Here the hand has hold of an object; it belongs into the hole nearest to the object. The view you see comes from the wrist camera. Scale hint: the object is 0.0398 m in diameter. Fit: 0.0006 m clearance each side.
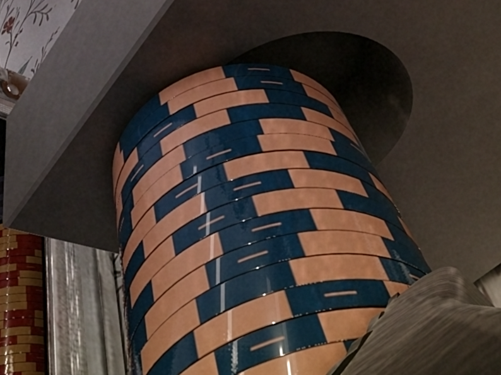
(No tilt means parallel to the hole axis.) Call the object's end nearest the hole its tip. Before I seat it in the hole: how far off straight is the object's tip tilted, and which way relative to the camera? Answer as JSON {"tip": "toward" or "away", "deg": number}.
{"tip": "away", "deg": 7}
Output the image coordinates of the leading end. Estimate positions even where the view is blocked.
(233, 165)
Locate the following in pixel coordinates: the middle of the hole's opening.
(296, 131)
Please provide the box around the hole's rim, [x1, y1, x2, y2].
[175, 31, 413, 209]
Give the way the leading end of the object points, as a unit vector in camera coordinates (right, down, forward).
[-0.19, -0.61, 0.77]
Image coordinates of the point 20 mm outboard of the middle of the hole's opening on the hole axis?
(333, 225)
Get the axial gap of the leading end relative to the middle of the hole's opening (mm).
3 mm
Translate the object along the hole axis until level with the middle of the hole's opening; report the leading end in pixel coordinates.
(229, 151)
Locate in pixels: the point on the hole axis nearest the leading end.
(301, 145)
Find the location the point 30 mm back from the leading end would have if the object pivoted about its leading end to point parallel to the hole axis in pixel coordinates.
(281, 328)
